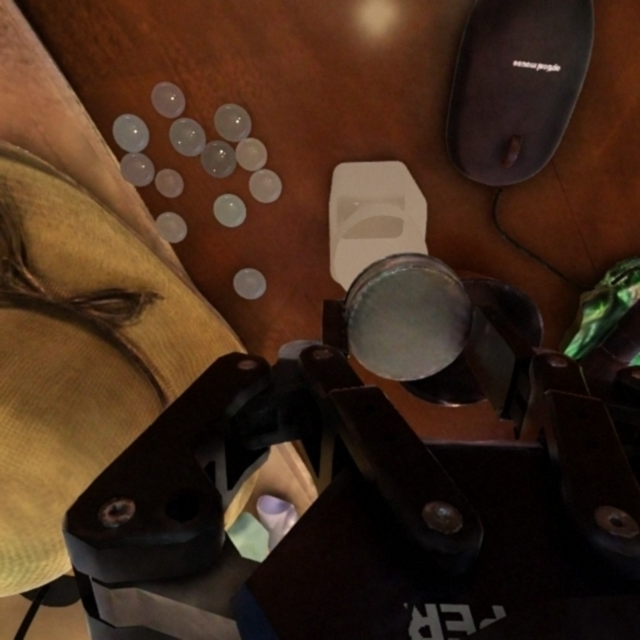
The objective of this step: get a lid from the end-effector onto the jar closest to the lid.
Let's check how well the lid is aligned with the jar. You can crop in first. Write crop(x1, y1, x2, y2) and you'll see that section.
crop(280, 160, 530, 410)
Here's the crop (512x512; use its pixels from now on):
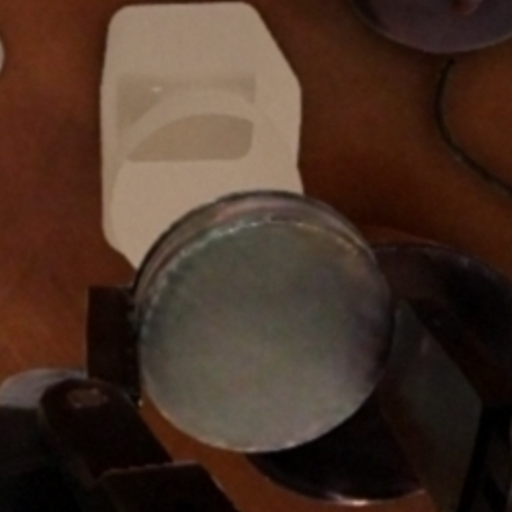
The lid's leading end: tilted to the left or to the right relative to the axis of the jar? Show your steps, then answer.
Leading end at (253, 312)
10 mm back along its center line: (263, 338)
If it were straight, that would be at (260, 341)
The difference has a component of 3.9 px to the right
At about 6.25 px/mm, that's 3.9 / 6.25 = 0.6 mm
Its rear end leans asin(0.6 / 10) = 3° that way, so its leading end points to the left
Final answer: left
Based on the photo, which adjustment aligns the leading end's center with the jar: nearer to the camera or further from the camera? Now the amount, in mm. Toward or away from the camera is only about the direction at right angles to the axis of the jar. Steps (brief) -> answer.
Leading end at (253, 312), jar at (206, 208)
Gap along the axis ≈ 31.7 mm
Pushed straight on, it lands at (235, 237)
Its miss has a component of 35.0 px further from the camera
Scale that way ≈ 4.65 px/mm
Offset = 35.0 / 4.65 = 7.5 mm
Final answer: nearer, 7.5 mm
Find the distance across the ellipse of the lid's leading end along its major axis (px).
258 px
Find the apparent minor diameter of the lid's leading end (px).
229 px
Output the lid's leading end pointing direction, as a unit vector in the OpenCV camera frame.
[-0.01, -0.43, 0.90]
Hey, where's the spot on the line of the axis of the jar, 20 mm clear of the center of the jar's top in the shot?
(214, 250)
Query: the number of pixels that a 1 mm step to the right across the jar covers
5.1
